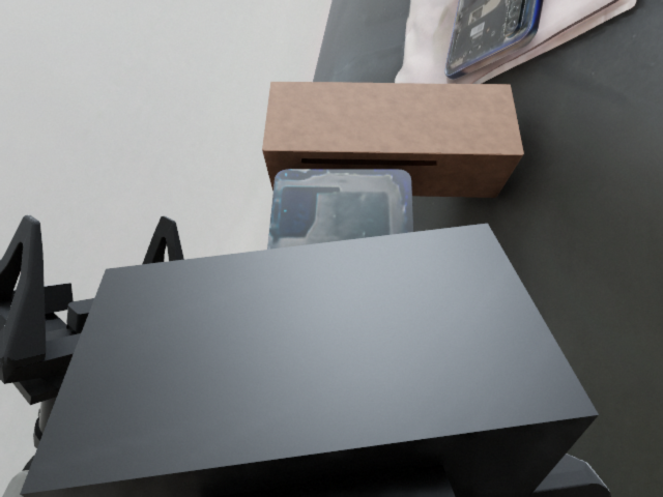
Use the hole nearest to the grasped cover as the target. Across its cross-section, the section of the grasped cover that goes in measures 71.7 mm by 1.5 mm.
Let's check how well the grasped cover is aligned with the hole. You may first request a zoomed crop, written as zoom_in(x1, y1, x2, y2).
zoom_in(190, 90, 540, 440)
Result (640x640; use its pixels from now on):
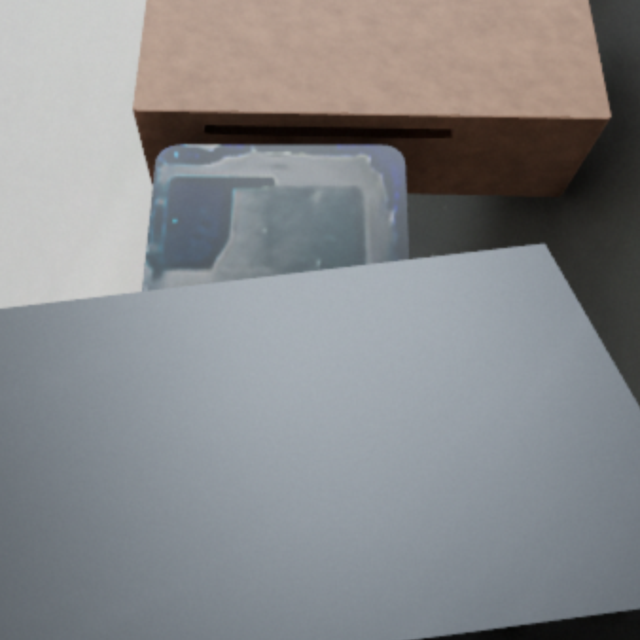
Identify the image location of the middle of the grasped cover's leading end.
(278, 144)
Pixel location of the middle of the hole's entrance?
(327, 131)
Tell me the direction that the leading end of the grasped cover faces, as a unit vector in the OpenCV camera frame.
[0.02, -0.91, 0.42]
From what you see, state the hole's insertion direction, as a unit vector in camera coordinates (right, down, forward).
[0.03, -0.91, 0.42]
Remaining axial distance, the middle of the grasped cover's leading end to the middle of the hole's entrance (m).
0.0086 m
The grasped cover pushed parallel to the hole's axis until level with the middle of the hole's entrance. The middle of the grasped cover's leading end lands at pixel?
(278, 120)
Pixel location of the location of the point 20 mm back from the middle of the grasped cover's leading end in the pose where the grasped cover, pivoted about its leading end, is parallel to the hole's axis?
(276, 203)
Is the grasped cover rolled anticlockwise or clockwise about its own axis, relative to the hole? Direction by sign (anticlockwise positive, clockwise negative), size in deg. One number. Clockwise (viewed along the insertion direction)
+1
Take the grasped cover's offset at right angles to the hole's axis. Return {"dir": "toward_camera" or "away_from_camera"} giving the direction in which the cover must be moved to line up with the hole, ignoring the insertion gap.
{"dir": "away_from_camera"}
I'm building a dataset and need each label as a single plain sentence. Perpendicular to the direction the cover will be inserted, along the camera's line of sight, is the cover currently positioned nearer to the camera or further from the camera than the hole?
It is positioned nearer to the camera.
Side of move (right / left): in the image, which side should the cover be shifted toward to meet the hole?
Right
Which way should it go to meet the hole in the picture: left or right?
Right
